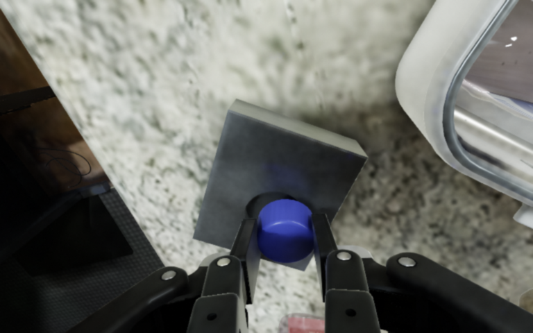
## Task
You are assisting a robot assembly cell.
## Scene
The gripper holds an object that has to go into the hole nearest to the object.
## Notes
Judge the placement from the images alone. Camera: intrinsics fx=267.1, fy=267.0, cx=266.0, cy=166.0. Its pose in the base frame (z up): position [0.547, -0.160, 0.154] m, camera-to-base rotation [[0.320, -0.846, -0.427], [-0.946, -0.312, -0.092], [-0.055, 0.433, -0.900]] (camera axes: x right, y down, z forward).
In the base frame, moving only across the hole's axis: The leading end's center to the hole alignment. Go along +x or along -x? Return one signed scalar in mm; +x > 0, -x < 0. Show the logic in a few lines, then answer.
Move right ≈ -6.6 mm, along [0.33, -0.94, 0.00]
Move farther from the camera ≈ 3.0 mm, along [-0.94, -0.33, 0.00]
x: -6.6 × 0.33 + 3.0 × -0.94 = -5.0 mm
Answer: -5.0
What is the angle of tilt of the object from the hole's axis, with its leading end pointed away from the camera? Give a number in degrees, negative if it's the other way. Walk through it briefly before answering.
Leading end at (285, 221)
10 mm back along its center line: (285, 234)
If it were straight, that would be at (285, 233)
The difference has a component of 1.2 px farther from the camera
At about 1.52 px/mm, that's 1.2 / 1.52 = 0.8 mm
Its back end leans asin(0.8 / 10) = 5° that way, so its leading end points closer to the camera
Answer: -5
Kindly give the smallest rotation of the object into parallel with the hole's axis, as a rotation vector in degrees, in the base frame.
[-2, 4, 0]
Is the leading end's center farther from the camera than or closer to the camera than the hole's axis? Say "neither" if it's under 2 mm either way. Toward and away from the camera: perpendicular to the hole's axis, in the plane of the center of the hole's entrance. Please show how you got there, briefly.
Leading end at (285, 221), hole at (274, 217)
Gap along the axis ≈ 7.3 mm
Pushed straight in, it lands at (285, 213)
Its miss has a component of 4.3 px closer to the camera
Scale that way ≈ 1.41 px/mm
Offset = 4.3 / 1.41 = 3.0 mm
Answer: Closer
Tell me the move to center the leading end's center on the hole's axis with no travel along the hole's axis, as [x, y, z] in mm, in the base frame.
[-5.0, 5.2, 0.0]
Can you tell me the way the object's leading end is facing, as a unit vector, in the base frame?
[0.07, 0.03, -1.00]
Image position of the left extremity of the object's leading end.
(257, 220)
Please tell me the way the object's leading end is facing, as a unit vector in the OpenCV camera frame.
[0.05, -0.50, 0.86]
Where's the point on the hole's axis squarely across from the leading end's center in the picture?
(273, 225)
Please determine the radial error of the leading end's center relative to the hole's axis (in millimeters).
7.3 mm
